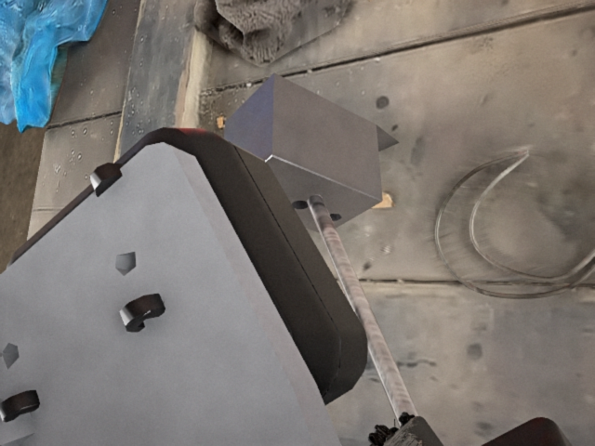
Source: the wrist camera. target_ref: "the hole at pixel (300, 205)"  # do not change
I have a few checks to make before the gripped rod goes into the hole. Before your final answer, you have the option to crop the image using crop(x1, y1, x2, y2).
crop(230, 110, 380, 260)
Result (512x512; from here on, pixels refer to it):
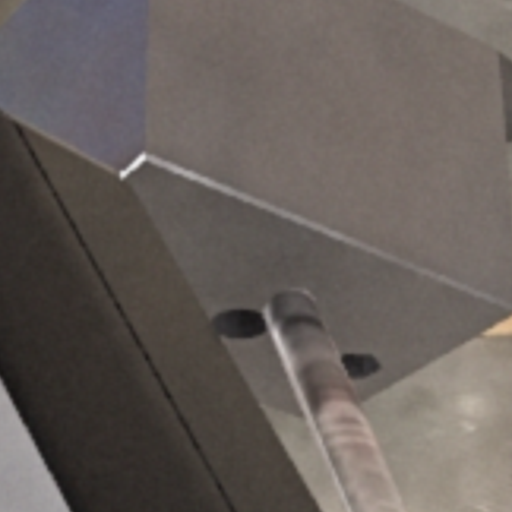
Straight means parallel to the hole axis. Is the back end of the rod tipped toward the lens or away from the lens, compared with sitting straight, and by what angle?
Toward the lens, 18.5°
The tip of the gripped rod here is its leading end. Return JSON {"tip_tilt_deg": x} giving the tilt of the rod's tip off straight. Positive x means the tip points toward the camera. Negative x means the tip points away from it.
{"tip_tilt_deg": -18.5}
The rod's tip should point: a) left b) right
b
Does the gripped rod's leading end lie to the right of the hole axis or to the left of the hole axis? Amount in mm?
7 mm right
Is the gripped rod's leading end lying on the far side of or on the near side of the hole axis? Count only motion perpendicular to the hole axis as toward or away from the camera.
near side
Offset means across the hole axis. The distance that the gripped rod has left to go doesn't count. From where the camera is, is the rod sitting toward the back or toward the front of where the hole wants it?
front
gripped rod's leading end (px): (289, 308)
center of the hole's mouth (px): (239, 324)
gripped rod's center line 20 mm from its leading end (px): (334, 414)
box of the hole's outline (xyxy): [209, 309, 269, 338]
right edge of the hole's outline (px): (270, 323)
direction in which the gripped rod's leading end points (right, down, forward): [-0.25, -0.66, 0.70]
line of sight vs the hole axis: 60.2°
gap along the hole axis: 7 mm
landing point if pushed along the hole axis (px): (288, 262)
